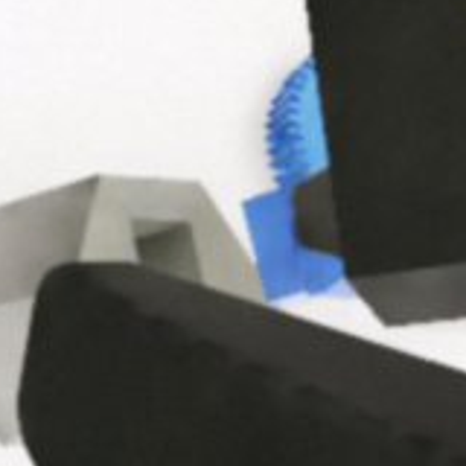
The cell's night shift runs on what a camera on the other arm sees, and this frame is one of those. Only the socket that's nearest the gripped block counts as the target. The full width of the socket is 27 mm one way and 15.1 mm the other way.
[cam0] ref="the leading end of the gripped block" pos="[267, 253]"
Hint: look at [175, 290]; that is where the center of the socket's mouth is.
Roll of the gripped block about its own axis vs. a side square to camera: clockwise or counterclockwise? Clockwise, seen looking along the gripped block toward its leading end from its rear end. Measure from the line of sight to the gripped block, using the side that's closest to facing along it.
clockwise
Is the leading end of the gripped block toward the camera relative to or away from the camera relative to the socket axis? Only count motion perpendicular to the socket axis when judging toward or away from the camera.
away
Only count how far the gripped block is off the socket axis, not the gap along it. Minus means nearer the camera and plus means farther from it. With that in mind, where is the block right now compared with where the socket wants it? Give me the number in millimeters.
+1.3 mm
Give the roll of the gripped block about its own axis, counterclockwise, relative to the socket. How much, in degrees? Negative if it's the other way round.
-2
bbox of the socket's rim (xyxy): [128, 217, 222, 364]
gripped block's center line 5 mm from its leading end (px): [292, 245]
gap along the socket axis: 19.1 mm
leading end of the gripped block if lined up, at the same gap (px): [267, 267]
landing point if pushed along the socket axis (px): [175, 276]
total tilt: 3 degrees
